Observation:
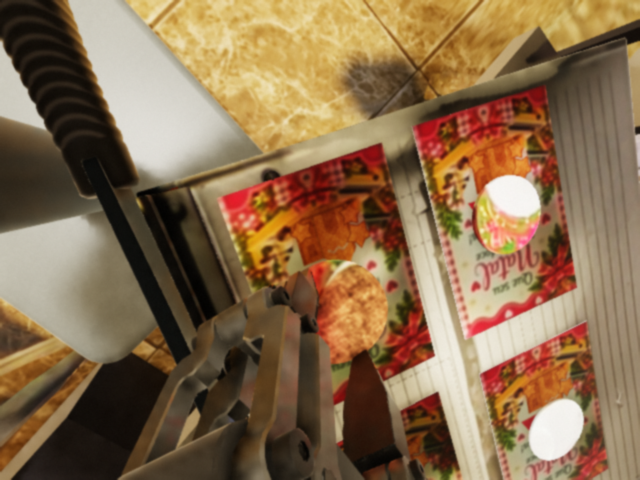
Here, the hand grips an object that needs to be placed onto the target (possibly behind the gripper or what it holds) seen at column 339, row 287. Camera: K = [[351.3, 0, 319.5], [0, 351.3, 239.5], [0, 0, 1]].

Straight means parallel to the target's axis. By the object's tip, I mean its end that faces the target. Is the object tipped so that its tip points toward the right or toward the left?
Its tip points toward the right.
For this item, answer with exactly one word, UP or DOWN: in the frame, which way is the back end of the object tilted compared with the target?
DOWN
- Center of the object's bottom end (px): (333, 311)
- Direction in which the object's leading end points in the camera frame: [-0.13, -0.20, 0.97]
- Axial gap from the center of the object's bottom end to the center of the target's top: 0.0381 m
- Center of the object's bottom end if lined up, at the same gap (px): (362, 308)
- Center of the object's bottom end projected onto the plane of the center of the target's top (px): (314, 289)
